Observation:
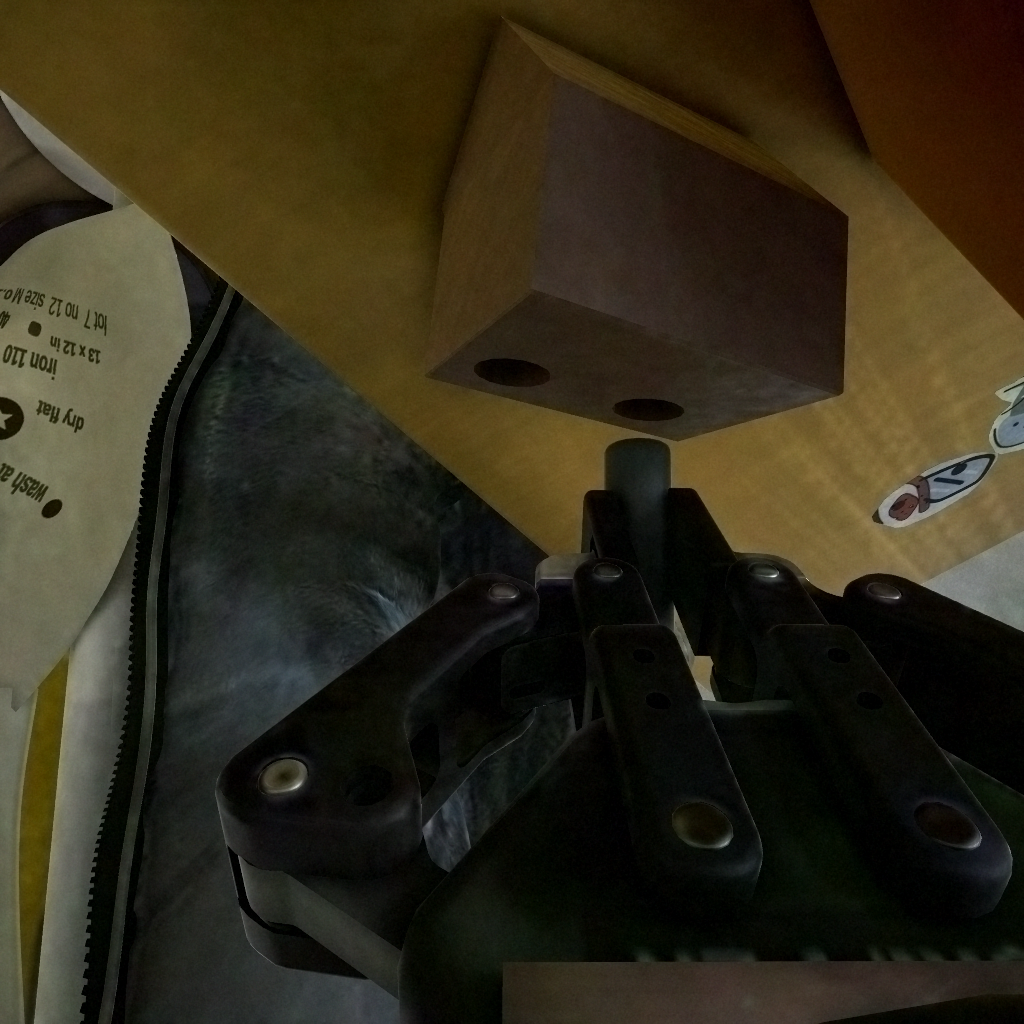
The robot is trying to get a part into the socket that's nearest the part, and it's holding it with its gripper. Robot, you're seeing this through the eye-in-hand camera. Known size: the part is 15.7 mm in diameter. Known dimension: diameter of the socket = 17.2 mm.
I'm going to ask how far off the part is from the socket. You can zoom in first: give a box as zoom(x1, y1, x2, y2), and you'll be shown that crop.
zoom(460, 280, 730, 550)
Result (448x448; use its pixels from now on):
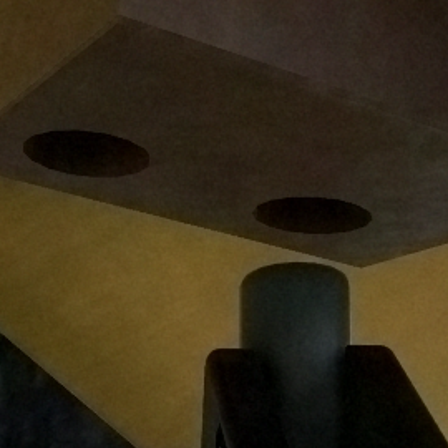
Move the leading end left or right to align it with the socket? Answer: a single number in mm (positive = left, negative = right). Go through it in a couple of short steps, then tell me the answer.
Leading end at (294, 275), socket at (311, 216)
Gap along the axis ≈ 9.2 mm
Pushed straight in, it lands at (298, 214)
Its miss has a component of 13.2 px left
Scale that way ≈ 6.89 px/mm
Offset = 13.2 / 6.89 = 1.9 mm
=> -1.9
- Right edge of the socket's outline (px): (372, 219)
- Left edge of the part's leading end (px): (239, 276)
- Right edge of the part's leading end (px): (349, 274)
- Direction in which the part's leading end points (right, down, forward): [0.03, -0.98, 0.22]
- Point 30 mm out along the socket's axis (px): (296, 417)
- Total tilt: 6 degrees
